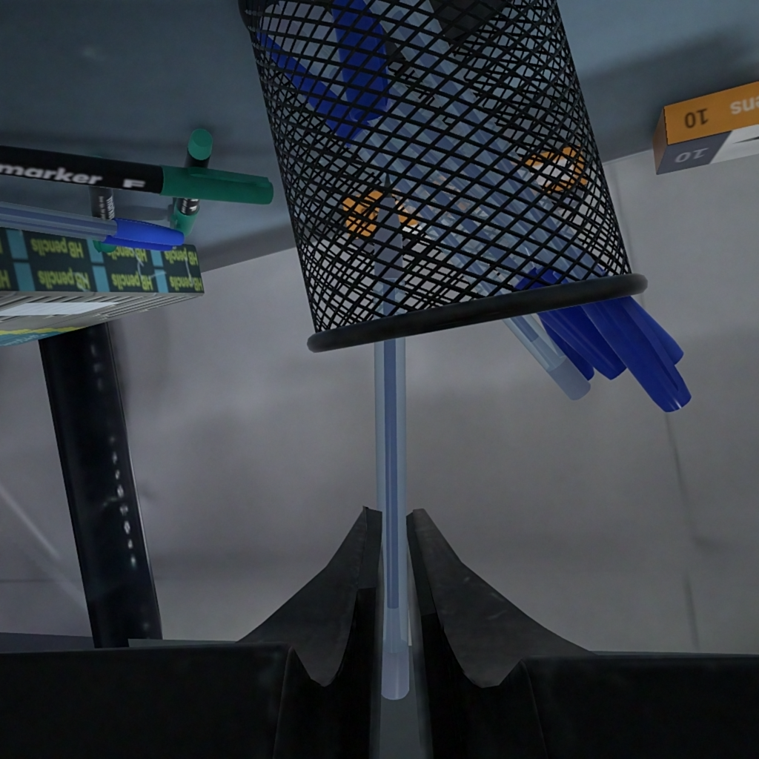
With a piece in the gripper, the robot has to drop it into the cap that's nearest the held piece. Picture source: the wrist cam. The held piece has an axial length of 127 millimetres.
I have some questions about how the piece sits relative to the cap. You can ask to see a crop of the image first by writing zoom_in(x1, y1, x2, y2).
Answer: zoom_in(310, 70, 480, 240)
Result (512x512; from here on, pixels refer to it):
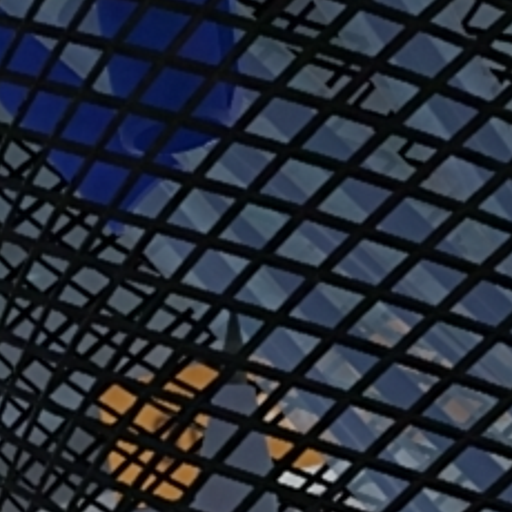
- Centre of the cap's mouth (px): x=178, y=134
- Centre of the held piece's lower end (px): x=233, y=311
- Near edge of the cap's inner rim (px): x=175, y=117
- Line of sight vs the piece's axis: 75°
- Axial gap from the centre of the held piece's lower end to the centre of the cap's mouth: 16 mm
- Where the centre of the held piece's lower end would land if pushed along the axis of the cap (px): x=196, y=107
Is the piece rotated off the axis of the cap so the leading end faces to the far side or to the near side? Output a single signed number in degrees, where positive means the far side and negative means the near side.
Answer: 1
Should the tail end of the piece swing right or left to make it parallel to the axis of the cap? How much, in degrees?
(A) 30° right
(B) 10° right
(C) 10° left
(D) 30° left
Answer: B
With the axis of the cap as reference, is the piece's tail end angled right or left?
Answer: Left
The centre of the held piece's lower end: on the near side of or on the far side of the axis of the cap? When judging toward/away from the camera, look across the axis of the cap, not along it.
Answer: Near side
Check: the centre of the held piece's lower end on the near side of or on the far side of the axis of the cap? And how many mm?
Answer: 5 mm to the near side
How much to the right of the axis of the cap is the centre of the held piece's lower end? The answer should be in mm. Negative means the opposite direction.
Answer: 2
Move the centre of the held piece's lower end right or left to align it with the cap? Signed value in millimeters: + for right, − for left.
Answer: -2
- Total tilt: 10°
